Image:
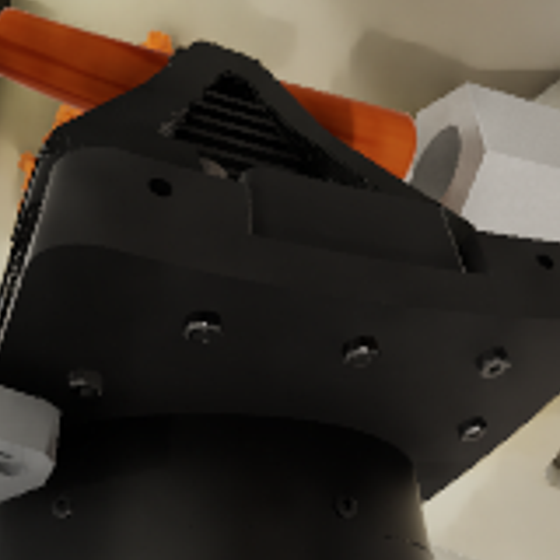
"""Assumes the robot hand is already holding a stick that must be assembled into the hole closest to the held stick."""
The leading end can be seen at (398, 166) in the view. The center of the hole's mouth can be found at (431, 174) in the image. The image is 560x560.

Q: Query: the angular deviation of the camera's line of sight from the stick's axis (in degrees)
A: 64
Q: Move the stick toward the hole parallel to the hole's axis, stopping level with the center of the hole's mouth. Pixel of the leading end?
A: (452, 180)
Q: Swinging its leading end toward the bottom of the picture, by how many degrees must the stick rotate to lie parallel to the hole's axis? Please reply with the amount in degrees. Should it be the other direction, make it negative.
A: 1
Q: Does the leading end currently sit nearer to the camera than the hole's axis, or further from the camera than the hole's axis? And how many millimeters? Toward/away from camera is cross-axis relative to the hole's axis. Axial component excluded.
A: 12 mm nearer
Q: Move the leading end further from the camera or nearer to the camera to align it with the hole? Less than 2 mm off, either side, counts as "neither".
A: further
